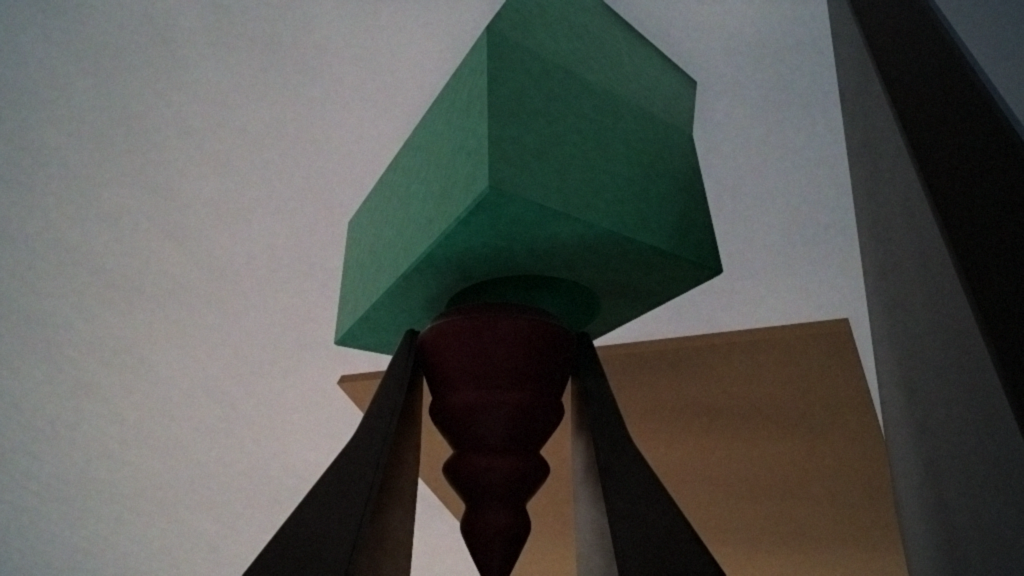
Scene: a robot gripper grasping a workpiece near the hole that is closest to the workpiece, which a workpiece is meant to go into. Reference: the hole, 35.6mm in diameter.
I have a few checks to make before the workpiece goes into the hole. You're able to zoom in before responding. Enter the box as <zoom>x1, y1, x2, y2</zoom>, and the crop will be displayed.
<zoom>220, 0, 780, 560</zoom>
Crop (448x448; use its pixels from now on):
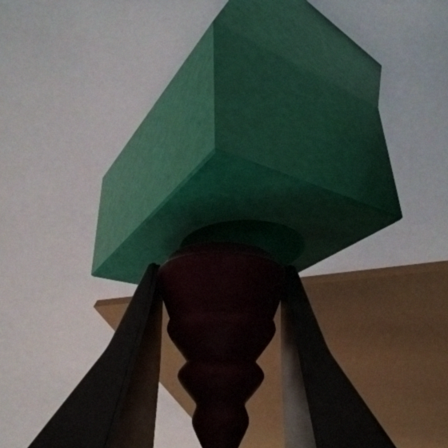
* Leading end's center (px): (222, 257)
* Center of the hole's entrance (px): (242, 250)
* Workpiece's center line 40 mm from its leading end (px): (220, 415)
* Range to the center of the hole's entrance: 13.4 cm
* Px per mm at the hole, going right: 3.5
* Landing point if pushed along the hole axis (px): (222, 244)
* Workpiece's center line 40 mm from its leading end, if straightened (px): (225, 414)
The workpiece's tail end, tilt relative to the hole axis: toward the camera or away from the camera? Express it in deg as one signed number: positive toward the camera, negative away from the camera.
-4
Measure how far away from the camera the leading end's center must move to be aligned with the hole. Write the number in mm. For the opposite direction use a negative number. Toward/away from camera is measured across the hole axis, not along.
4
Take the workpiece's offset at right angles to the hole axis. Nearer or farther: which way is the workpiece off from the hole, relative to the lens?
Nearer
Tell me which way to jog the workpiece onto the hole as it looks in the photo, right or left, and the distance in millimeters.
Right, 6 millimeters
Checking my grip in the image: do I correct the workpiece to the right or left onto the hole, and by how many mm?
Right, 6 mm
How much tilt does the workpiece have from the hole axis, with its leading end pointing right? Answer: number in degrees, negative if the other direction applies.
2
